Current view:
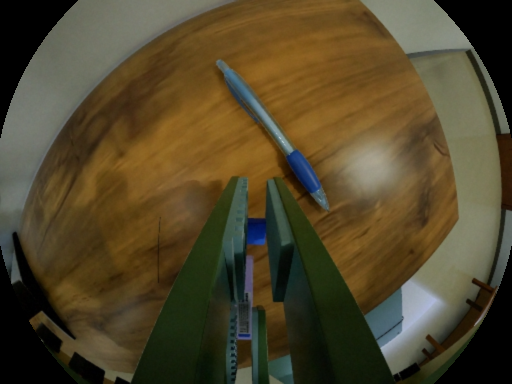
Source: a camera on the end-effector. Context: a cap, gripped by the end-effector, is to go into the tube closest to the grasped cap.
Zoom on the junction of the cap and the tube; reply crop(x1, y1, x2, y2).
crop(200, 210, 300, 310)
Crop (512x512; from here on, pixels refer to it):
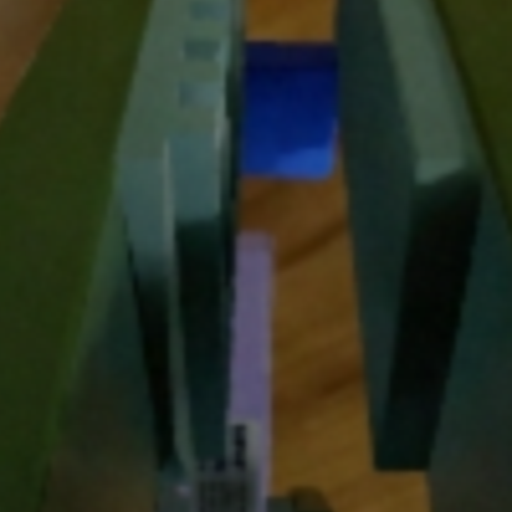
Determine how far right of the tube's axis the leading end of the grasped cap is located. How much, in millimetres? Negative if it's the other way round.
6
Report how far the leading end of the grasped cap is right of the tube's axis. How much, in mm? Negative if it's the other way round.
6
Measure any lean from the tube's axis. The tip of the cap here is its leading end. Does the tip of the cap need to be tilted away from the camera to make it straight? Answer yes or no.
no
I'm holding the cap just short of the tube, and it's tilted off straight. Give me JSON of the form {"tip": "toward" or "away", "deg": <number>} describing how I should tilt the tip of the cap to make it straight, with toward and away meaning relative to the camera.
{"tip": "toward", "deg": 14.6}
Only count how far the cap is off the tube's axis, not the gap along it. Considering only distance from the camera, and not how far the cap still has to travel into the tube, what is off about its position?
It is too close to the camera
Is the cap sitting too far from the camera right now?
No
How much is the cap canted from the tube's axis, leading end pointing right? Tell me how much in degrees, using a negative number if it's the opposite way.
0.6
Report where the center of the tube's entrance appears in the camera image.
(221, 241)
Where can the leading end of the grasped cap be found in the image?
(283, 167)
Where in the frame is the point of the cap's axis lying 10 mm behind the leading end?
(285, 78)
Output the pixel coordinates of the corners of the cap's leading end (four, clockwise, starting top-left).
(236, 154), (332, 157), (332, 179), (233, 176)
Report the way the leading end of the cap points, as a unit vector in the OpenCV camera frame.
[-0.02, 0.93, 0.36]
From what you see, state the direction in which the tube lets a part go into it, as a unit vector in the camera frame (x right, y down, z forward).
[-0.02, 0.99, 0.12]
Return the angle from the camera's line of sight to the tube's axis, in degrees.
62.6°
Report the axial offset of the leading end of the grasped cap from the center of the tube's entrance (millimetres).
10 mm
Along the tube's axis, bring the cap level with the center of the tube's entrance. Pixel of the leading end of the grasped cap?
(281, 262)
